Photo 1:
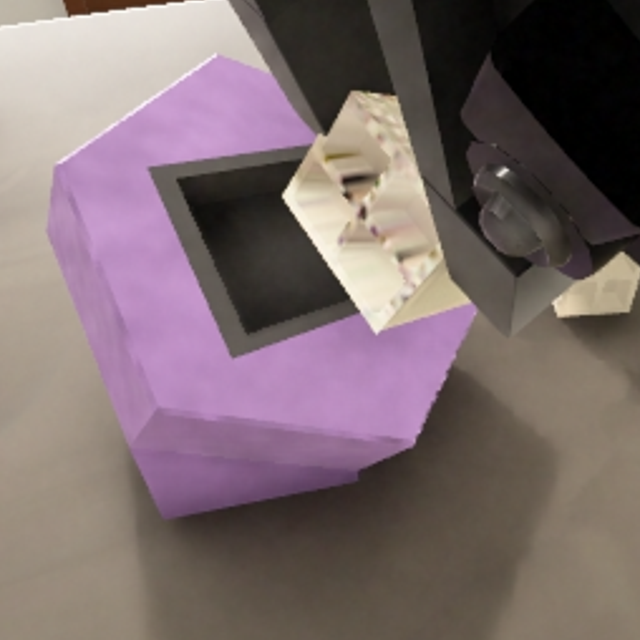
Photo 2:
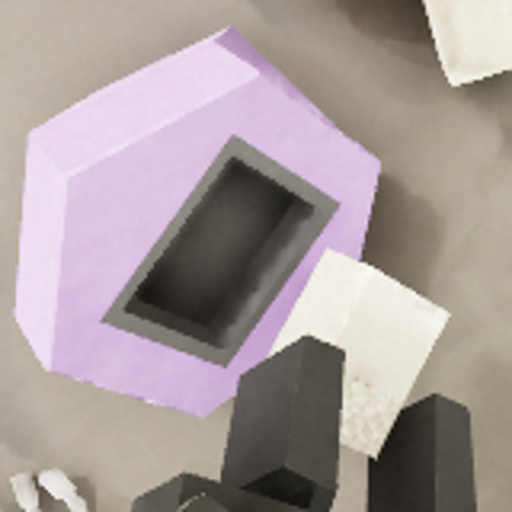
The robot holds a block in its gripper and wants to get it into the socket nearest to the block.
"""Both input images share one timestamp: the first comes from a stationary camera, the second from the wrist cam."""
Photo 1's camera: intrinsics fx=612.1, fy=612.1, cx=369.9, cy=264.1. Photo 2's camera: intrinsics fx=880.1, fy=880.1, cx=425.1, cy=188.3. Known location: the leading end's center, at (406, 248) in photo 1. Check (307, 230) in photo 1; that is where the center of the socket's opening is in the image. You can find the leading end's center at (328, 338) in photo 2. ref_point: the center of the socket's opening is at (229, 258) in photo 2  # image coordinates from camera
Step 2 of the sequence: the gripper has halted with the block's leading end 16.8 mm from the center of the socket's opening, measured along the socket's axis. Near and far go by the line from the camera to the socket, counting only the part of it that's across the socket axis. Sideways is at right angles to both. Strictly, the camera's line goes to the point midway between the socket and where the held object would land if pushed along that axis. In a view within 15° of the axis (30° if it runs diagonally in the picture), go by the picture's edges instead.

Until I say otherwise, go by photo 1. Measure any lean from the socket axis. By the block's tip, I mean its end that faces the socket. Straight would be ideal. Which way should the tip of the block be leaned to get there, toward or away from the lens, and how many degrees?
Away from the lens, 15°
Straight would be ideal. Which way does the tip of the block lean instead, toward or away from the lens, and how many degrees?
Toward the lens, 15°
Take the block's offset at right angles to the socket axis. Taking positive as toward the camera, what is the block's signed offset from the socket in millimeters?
+6 mm
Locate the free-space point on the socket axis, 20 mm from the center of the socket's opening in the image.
(376, 140)
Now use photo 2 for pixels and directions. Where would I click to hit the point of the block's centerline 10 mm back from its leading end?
(362, 357)
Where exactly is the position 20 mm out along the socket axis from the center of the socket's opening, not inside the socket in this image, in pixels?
(291, 320)
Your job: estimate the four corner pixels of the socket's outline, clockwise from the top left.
(232, 155), (324, 212), (226, 351), (121, 310)
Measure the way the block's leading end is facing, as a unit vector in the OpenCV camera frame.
[-0.59, -0.15, 0.79]
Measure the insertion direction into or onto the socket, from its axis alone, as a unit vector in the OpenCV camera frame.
[-0.61, -0.40, 0.69]
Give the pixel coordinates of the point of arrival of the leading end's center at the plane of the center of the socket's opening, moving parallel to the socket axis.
(276, 287)
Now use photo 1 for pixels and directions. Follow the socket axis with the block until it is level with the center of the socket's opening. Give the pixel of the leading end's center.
(341, 309)
